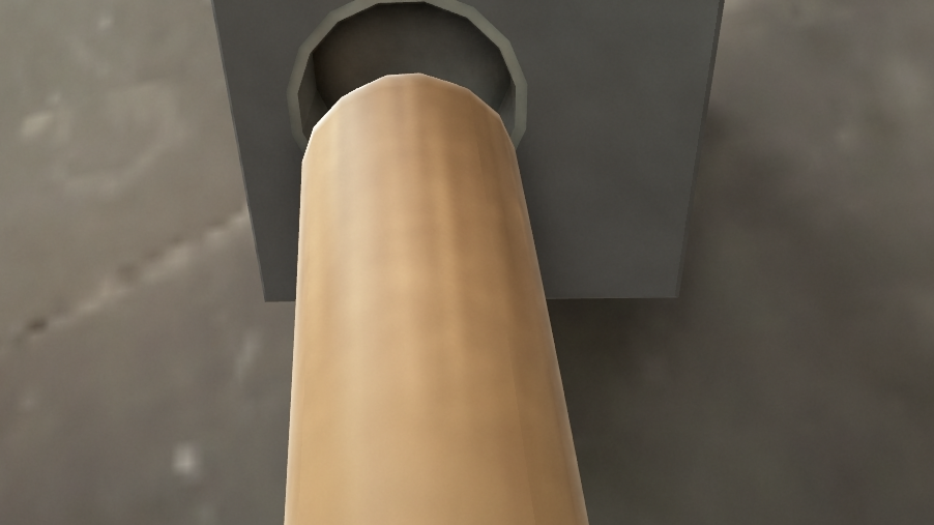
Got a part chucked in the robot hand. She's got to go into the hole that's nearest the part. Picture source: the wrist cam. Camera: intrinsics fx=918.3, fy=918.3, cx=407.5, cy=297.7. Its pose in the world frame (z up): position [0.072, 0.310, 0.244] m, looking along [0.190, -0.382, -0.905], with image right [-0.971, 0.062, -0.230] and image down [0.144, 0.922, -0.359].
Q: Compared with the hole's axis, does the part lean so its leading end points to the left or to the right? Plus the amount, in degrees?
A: 7 deg left
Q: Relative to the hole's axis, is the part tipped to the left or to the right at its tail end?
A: right
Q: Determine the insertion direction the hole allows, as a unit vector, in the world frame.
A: [0.02, -0.85, -0.52]
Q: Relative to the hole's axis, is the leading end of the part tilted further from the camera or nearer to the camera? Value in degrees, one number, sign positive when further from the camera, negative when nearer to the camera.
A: -4
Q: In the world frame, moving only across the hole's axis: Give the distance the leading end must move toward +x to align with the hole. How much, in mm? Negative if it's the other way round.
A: 1
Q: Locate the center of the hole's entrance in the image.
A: (406, 109)
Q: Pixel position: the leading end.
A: (406, 145)
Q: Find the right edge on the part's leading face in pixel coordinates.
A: (489, 150)
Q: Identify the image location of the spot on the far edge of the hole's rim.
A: (395, 204)
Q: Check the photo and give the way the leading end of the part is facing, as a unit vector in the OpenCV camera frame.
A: [-0.07, -0.66, 0.75]
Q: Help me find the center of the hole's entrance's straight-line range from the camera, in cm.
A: 13.8 cm
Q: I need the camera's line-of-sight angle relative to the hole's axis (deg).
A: 25
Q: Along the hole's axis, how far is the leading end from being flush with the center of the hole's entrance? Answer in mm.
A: 12 mm
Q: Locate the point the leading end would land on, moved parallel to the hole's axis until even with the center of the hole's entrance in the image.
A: (410, 109)
